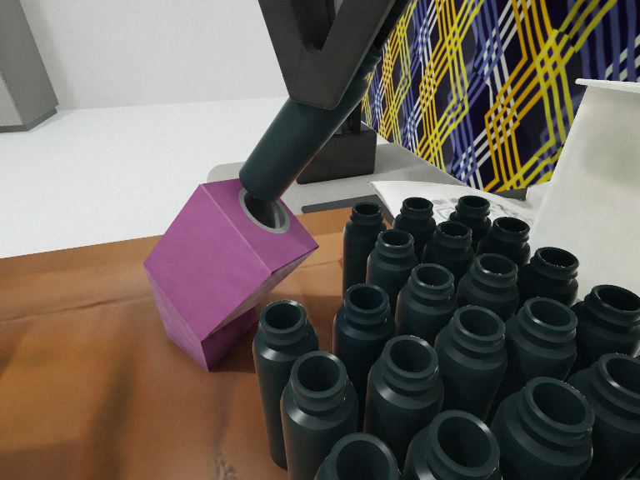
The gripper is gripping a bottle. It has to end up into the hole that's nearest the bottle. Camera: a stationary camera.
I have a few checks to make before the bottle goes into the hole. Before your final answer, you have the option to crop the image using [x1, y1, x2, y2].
[190, 60, 390, 260]
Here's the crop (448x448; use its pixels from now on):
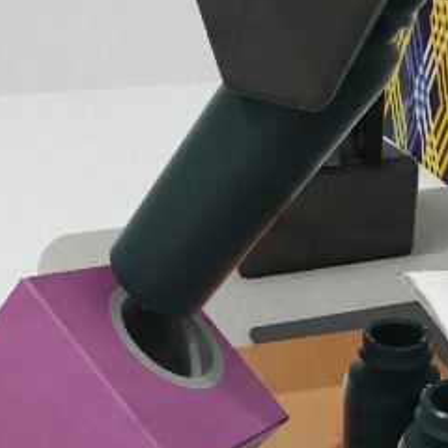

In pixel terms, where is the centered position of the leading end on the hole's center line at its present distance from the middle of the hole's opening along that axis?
(185, 316)

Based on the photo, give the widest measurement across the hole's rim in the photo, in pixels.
112 px

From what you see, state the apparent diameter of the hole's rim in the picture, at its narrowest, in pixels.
59 px

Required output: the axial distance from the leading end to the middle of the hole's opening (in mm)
5 mm

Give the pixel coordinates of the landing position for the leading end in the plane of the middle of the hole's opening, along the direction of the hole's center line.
(141, 297)

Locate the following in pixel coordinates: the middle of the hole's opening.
(168, 334)

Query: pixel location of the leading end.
(156, 278)

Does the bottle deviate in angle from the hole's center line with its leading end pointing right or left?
right

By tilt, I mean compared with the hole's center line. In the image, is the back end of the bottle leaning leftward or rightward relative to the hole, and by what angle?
Leftward, 2°

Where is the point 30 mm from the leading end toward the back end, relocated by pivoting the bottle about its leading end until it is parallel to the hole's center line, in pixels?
(262, 151)

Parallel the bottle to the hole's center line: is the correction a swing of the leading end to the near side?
yes

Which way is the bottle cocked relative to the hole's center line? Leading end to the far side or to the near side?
far side

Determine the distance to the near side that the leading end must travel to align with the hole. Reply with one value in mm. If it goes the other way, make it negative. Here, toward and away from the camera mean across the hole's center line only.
3

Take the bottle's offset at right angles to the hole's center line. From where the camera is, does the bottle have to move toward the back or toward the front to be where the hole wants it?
front
